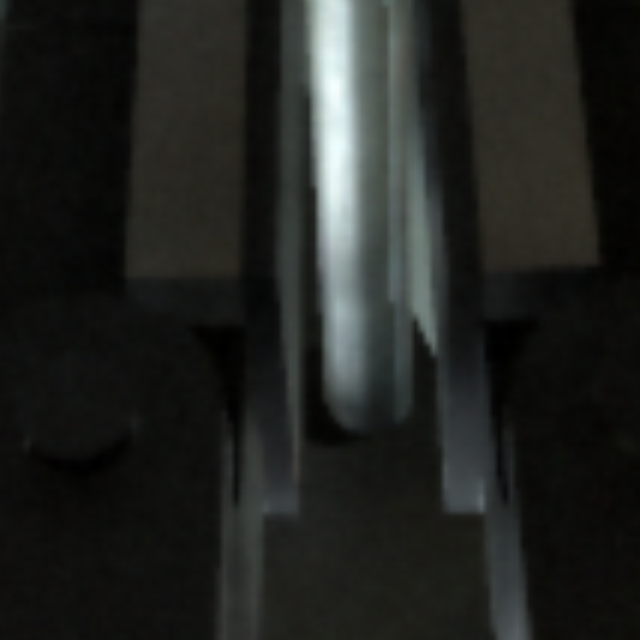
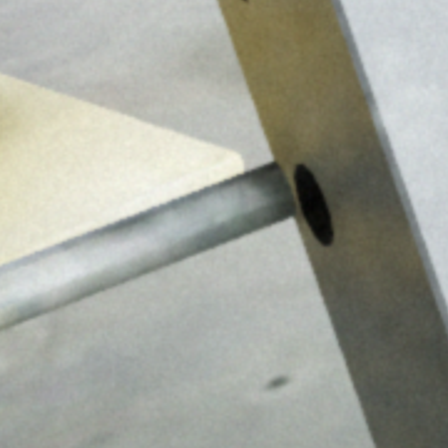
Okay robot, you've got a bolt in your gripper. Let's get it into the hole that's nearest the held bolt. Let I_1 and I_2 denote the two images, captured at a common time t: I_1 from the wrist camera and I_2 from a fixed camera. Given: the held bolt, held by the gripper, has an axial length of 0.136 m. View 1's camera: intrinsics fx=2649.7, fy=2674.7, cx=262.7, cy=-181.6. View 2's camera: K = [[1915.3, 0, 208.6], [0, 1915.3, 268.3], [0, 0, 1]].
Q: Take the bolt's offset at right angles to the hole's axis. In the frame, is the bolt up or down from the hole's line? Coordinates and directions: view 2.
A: It's up from the line in the frame.

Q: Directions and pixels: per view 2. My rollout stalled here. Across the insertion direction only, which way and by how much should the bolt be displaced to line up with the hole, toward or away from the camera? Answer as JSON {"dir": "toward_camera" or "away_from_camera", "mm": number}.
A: {"dir": "toward_camera", "mm": 2}
